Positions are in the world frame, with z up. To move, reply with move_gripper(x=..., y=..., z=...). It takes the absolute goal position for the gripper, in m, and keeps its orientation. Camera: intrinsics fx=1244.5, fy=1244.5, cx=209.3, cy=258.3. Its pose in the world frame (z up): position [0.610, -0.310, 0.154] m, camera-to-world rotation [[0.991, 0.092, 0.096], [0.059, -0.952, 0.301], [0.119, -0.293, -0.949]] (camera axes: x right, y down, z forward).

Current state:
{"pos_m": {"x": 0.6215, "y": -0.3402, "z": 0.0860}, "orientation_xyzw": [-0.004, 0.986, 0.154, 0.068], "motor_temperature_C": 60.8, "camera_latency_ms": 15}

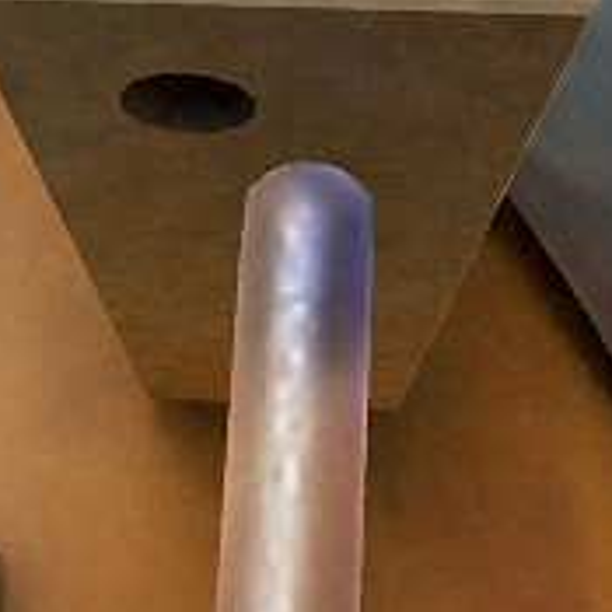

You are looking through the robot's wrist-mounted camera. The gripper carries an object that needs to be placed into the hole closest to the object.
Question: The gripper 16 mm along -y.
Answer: move_gripper(x=0.6215, y=-0.3562, z=0.0860)
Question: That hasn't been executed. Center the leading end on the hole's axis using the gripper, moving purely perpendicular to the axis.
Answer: move_gripper(x=0.6144, y=-0.3402, z=0.0849)
